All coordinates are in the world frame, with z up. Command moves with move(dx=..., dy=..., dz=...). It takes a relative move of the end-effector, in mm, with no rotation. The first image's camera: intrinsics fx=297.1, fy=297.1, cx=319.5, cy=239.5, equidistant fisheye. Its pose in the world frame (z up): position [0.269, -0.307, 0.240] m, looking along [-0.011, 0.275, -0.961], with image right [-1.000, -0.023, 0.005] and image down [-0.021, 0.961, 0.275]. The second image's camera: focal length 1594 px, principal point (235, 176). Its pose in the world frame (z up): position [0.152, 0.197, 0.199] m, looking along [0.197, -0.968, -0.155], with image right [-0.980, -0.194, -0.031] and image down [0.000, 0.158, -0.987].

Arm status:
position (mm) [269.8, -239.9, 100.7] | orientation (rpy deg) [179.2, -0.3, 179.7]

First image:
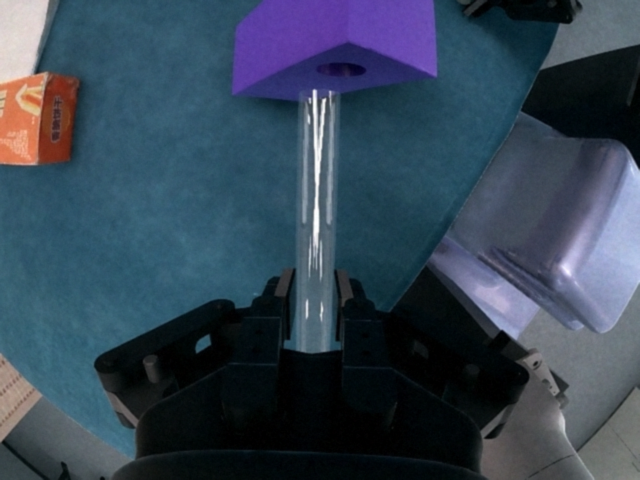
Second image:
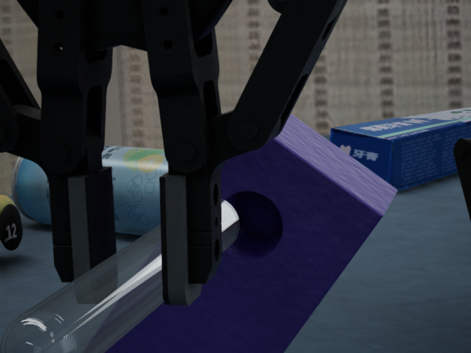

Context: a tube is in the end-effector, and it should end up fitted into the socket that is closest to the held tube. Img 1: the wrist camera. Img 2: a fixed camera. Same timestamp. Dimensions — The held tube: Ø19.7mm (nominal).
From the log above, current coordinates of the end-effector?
[269.8, -239.9, 100.7]
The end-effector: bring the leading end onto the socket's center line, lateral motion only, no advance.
move(dx=-10.1, dy=0.0, dz=-3.1)
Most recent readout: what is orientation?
[179.2, -0.3, 179.7]
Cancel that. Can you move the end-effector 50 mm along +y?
move(dx=0.0, dy=50.0, dz=0.0)
